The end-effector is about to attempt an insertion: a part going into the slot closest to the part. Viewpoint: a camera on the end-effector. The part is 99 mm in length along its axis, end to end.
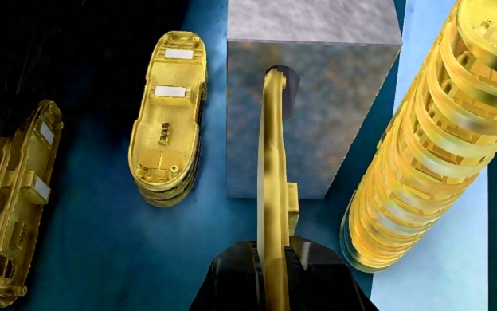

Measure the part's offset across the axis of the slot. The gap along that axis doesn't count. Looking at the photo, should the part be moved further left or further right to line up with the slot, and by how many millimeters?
Further right, 2.1 mm

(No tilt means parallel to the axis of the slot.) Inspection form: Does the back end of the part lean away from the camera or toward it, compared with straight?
The back end leans 8.2° toward the camera.

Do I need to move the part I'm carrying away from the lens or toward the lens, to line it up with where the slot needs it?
I need to move it away from the lens.

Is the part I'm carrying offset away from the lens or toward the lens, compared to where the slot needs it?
It's offset toward the lens.

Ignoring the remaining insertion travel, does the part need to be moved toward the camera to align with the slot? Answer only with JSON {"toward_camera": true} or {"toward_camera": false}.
{"toward_camera": false}
